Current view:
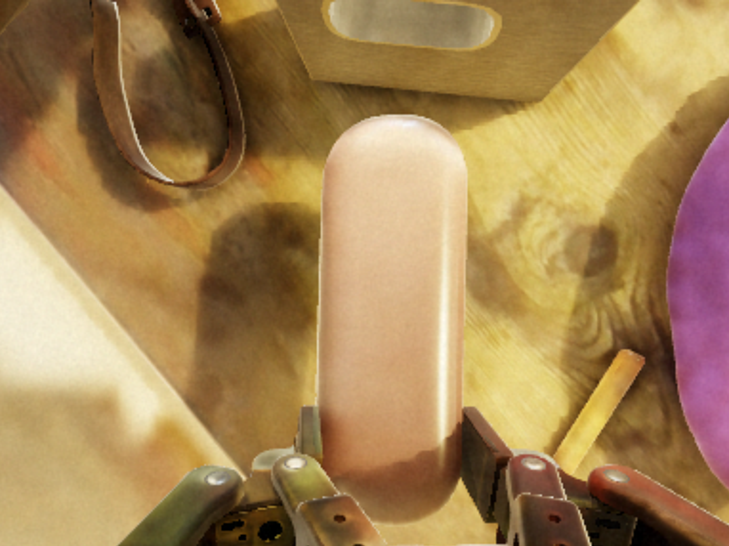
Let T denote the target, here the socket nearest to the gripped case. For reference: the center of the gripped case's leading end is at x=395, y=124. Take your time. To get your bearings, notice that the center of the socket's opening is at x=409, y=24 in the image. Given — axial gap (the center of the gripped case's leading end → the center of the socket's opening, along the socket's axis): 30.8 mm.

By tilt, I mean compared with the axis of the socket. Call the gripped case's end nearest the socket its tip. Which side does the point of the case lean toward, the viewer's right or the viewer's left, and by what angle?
The viewer's left, 6°
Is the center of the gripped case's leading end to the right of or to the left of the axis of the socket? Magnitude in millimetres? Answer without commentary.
0.1 mm left
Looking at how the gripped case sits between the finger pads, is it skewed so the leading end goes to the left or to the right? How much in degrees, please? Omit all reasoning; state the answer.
1 degree right
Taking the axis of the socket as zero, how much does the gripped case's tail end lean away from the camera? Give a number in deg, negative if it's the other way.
-15
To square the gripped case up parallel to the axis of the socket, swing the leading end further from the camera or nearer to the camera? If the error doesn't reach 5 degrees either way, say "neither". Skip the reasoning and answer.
nearer
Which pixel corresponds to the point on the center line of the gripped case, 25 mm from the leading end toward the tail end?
x=393, y=194
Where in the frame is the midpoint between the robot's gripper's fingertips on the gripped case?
x=386, y=428
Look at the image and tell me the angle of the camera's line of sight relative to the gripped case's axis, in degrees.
62
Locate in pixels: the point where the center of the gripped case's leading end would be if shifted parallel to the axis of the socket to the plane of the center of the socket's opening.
x=408, y=27
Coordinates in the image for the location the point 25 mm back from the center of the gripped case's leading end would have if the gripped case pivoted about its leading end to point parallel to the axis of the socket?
x=384, y=198
